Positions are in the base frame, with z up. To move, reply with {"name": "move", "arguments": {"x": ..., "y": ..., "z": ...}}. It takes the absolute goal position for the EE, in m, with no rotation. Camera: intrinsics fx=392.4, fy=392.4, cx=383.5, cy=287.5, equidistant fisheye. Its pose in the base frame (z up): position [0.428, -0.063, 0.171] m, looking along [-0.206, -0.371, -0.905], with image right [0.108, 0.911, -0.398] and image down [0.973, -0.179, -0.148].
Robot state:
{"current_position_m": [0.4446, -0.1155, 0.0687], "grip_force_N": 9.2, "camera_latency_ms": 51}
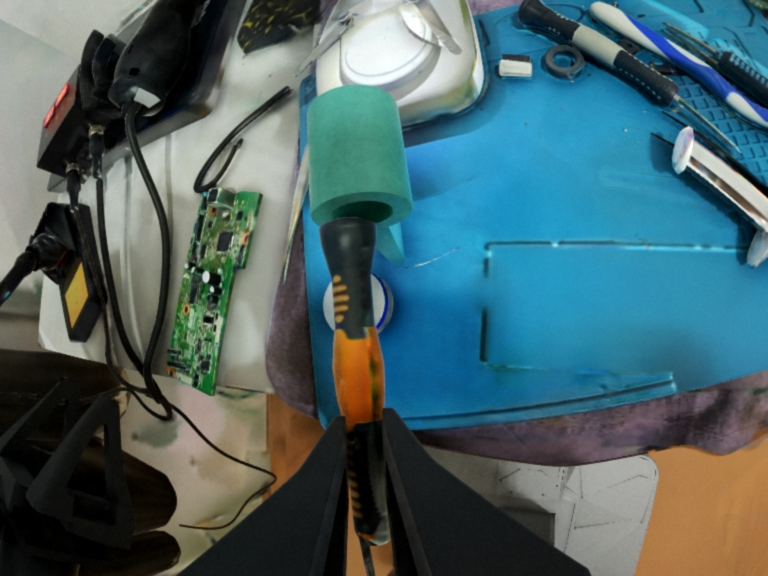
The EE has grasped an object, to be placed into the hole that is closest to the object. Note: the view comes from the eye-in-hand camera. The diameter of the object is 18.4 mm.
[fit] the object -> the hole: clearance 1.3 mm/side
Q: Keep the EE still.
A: {"name": "move", "arguments": {"x": 0.4446, "y": -0.1155, "z": 0.0687}}

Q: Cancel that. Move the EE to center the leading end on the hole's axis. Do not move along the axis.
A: {"name": "move", "arguments": {"x": 0.4446, "y": -0.1133, "z": 0.0616}}
